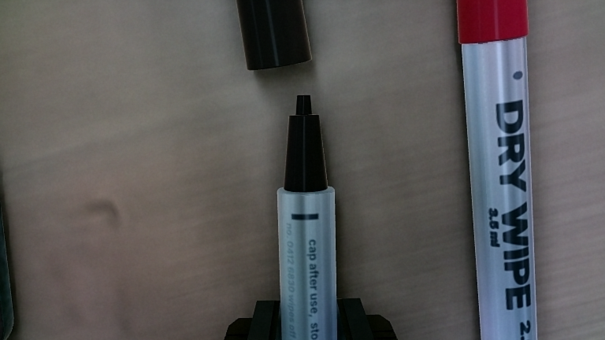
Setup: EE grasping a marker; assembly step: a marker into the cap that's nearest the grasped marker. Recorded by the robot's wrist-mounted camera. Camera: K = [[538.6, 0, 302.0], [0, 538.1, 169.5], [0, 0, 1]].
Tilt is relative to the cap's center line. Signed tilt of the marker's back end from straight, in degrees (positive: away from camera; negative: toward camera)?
-7°
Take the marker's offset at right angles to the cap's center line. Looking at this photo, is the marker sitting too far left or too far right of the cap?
It's sitting too far right.
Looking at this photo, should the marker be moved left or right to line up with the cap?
It should be moved left.
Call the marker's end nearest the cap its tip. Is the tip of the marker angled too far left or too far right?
Too far right
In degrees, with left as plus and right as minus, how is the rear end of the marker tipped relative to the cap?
+8°
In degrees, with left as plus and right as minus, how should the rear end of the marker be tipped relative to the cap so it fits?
-8°
